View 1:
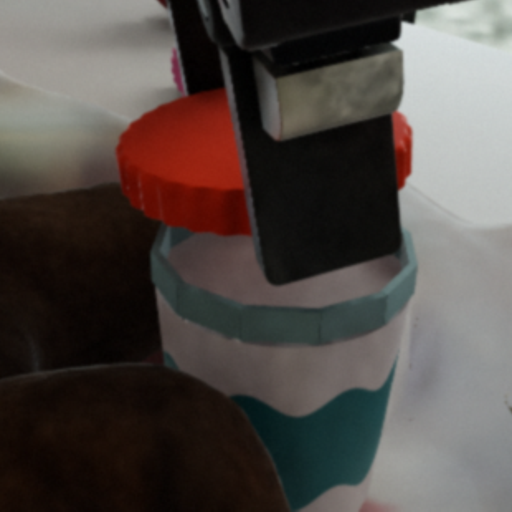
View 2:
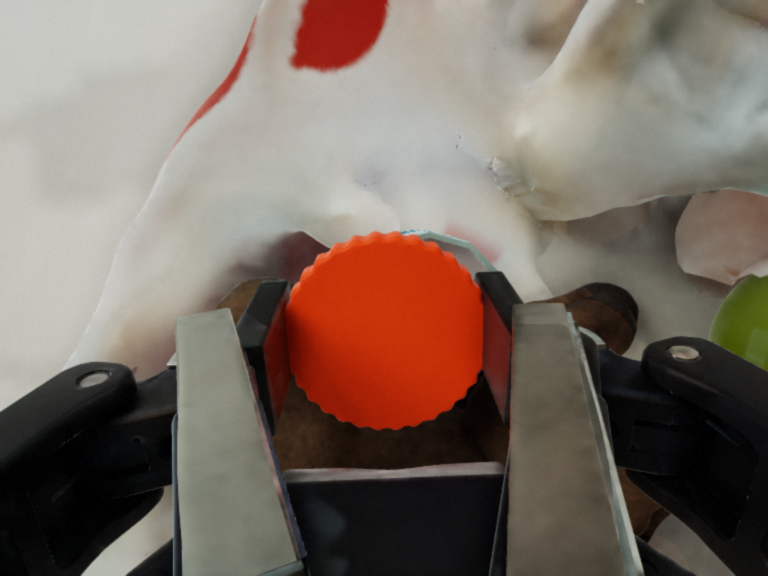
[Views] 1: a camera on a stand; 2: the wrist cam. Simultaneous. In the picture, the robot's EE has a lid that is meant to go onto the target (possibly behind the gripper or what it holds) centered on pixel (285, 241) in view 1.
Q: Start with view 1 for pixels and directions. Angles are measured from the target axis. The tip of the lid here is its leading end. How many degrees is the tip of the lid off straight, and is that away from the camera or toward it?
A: 2°, away from the camera
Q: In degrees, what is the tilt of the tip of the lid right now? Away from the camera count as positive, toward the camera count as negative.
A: +2°
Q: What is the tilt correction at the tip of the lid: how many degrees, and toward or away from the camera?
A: 2° toward the camera
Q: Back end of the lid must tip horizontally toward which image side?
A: Right
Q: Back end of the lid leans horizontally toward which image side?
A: Left
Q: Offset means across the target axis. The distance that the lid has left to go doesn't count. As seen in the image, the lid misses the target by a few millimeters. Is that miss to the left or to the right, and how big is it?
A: To the left, 4 mm
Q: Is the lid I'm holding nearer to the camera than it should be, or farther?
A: It's farther than it should be.
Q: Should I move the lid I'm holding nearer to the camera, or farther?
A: I should move it nearer.
